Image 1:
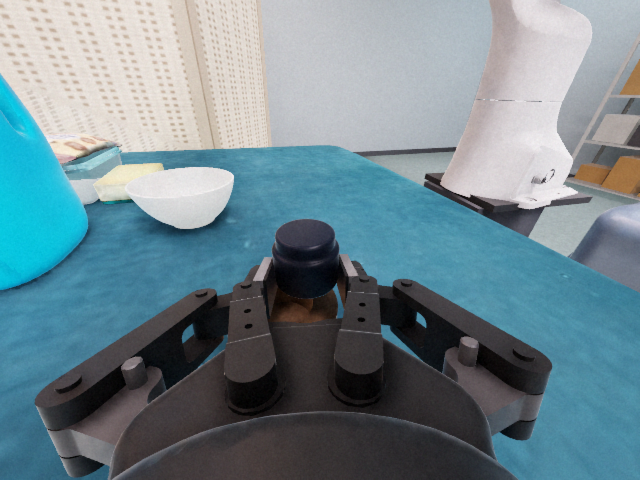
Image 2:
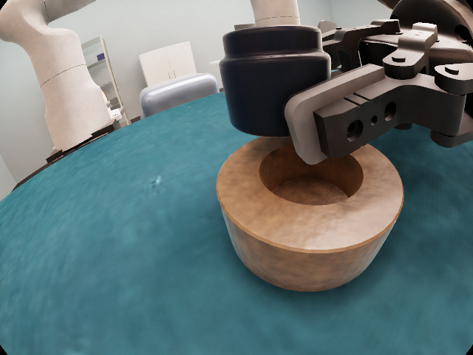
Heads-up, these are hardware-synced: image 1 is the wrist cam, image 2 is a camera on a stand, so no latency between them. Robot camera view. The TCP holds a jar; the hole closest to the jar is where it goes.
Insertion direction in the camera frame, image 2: [0.17, 0.80, 0.58]
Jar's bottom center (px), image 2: [279, 116]
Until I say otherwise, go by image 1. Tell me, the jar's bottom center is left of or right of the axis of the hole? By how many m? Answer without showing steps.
0.0169 m right
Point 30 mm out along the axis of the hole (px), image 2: [312, 88]
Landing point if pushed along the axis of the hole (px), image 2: [281, 151]
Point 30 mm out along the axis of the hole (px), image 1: [279, 266]
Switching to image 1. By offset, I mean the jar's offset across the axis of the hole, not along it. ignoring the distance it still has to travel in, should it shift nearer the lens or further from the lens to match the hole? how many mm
nearer the lens, 4.3 mm
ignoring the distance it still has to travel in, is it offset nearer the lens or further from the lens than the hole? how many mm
further from the lens, 4.3 mm
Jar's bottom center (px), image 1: [307, 277]
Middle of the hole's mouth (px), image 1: [282, 302]
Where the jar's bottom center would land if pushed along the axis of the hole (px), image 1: [307, 295]
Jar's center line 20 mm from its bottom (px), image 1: [306, 252]
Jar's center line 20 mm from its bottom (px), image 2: [275, 67]
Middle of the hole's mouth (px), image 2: [311, 167]
